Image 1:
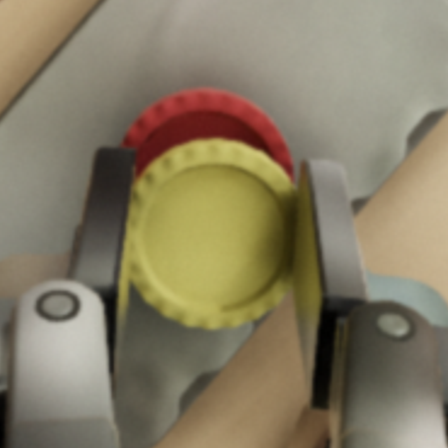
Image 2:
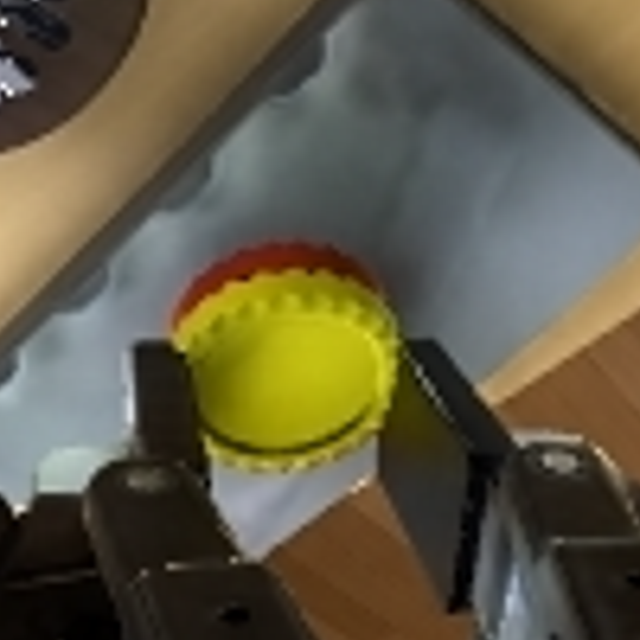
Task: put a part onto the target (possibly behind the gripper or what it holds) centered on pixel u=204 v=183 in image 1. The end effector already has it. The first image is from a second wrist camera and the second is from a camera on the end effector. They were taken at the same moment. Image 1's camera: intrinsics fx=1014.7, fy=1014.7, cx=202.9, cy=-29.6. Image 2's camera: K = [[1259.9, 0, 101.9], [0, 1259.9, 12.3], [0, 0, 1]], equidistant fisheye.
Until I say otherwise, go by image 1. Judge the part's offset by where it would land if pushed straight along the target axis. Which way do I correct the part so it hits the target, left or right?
left
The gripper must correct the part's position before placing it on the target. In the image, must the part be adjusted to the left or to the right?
To the left
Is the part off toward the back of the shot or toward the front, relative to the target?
Toward the back
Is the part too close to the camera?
No.
